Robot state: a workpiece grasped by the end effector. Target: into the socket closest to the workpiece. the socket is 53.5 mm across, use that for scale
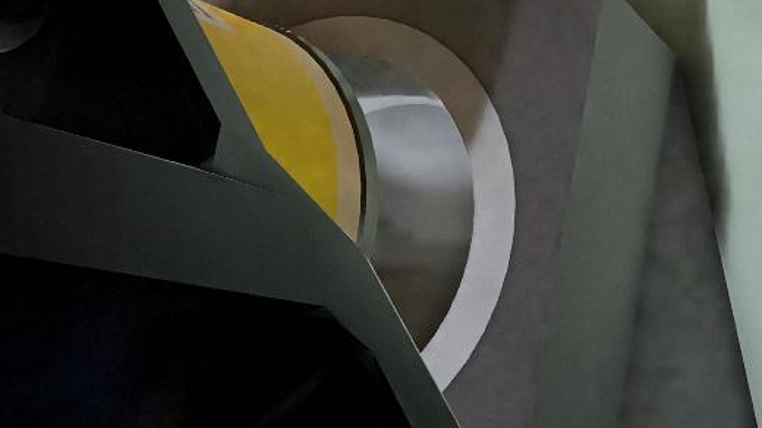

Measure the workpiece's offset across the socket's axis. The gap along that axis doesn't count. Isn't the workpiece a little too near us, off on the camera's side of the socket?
No
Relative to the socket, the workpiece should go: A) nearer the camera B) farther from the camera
A
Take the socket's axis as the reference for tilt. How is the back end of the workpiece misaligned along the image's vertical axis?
Tilted down
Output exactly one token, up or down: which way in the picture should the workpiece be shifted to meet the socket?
up
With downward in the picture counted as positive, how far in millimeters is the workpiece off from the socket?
+2.8 mm
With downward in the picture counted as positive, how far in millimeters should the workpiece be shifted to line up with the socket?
-2.8 mm
